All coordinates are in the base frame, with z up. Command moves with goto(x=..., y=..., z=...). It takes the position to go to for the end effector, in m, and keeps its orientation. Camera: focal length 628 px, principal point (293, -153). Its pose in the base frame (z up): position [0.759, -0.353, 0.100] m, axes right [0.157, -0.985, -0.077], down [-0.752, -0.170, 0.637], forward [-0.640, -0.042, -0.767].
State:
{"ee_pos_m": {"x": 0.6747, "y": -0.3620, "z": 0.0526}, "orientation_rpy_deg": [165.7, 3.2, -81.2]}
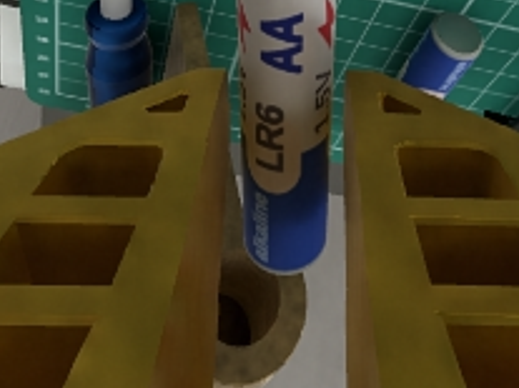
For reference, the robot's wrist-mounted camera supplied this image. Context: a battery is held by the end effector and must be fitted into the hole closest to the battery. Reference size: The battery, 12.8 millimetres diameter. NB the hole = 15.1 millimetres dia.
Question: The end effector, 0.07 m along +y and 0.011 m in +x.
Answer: goto(x=0.6857, y=-0.2920, z=0.0526)
